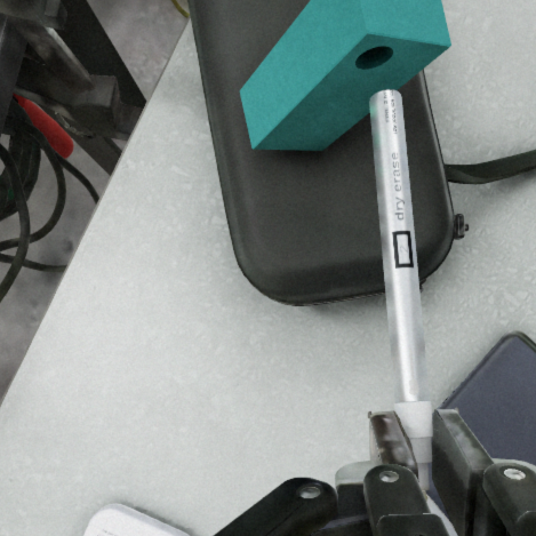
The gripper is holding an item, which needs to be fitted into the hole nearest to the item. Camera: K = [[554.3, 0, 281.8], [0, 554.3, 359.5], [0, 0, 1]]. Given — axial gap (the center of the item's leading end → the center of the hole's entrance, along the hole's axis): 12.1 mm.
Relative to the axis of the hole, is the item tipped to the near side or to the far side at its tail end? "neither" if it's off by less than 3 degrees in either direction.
Near side
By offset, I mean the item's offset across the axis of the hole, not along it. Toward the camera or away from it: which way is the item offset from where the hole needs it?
Away
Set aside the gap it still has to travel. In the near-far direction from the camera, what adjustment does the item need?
Move it nearer the camera.
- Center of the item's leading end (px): (385, 97)
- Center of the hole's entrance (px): (374, 58)
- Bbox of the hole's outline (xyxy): [355, 46, 393, 69]
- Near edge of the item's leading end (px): (383, 88)
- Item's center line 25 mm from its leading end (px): (391, 170)
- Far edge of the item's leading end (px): (386, 106)
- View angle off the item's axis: 59 degrees
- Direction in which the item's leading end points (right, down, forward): [-0.06, -0.99, 0.12]
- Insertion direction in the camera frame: [-0.21, -0.98, 0.02]
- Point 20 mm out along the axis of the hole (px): (387, 118)
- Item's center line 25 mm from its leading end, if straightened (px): (401, 172)
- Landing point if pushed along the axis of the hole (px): (377, 61)
